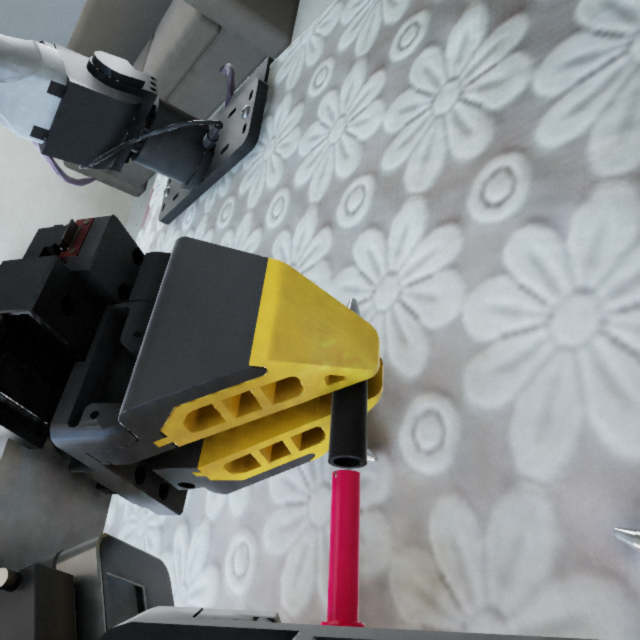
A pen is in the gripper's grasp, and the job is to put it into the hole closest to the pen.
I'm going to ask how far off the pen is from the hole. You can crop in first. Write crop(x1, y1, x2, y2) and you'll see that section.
crop(270, 420, 420, 570)
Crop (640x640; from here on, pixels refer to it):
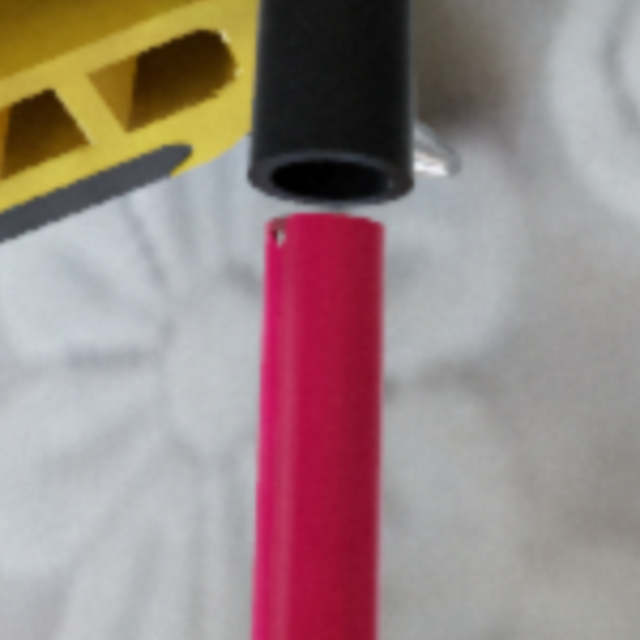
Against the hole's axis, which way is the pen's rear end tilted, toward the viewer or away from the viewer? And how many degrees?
7 degrees away
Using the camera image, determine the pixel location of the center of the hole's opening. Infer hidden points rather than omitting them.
[330, 180]
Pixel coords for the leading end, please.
[325, 225]
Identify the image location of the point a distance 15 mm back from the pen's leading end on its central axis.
[320, 481]
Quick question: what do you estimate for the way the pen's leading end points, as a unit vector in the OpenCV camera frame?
[0.05, -0.89, 0.46]
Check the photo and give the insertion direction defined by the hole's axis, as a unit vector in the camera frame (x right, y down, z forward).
[0.06, -0.82, 0.57]
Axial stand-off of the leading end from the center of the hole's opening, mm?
3.1 mm
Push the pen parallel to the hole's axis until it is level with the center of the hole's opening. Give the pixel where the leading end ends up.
[327, 178]
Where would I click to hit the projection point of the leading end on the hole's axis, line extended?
[328, 227]
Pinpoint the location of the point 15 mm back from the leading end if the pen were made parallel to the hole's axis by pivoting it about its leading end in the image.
[317, 475]
